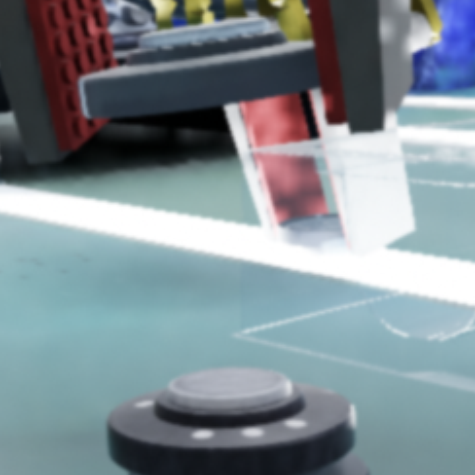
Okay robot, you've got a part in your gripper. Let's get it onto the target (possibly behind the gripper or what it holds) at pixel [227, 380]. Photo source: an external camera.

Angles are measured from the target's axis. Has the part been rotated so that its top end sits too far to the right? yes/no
no
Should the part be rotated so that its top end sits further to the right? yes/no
yes
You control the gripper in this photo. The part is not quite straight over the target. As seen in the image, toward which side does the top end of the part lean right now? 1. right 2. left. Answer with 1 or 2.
2
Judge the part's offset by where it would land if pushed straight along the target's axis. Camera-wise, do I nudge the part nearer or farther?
farther
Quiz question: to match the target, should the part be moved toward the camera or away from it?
Away from it
